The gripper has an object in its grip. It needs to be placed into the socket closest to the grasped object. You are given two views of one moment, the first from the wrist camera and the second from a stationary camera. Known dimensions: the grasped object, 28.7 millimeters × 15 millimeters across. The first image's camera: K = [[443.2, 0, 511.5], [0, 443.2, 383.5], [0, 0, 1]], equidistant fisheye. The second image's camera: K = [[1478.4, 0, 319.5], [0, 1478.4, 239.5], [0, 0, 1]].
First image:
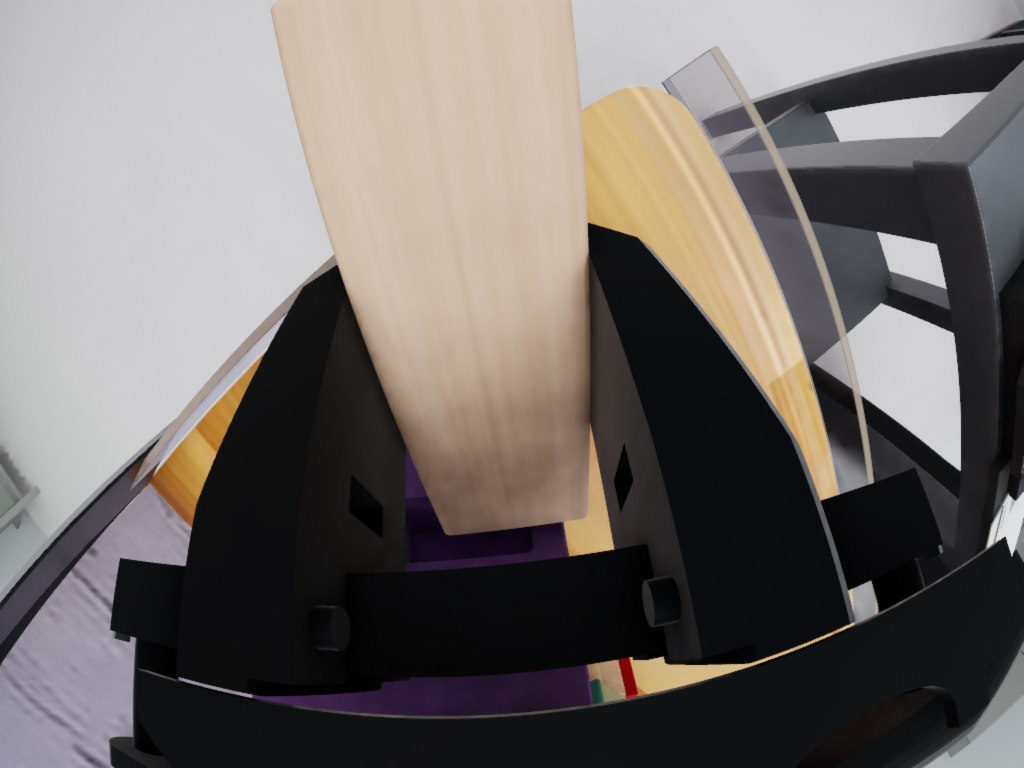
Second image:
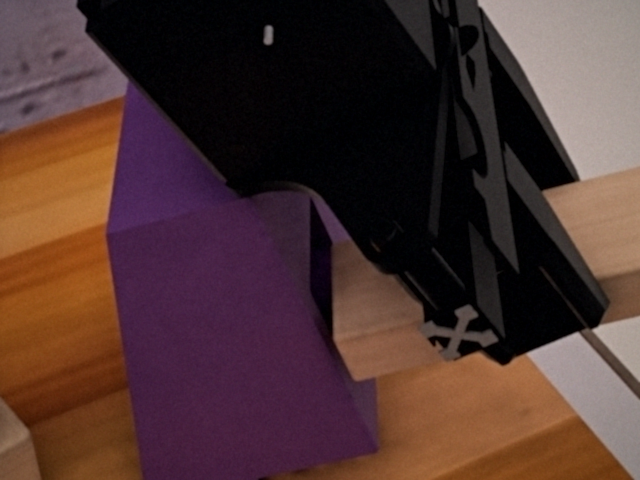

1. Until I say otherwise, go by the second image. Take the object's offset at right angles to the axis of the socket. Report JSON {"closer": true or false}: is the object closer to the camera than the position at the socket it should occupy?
{"closer": true}

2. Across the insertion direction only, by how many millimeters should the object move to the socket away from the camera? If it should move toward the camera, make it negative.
+6.9 mm

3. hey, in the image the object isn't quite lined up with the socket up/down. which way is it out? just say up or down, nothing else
down
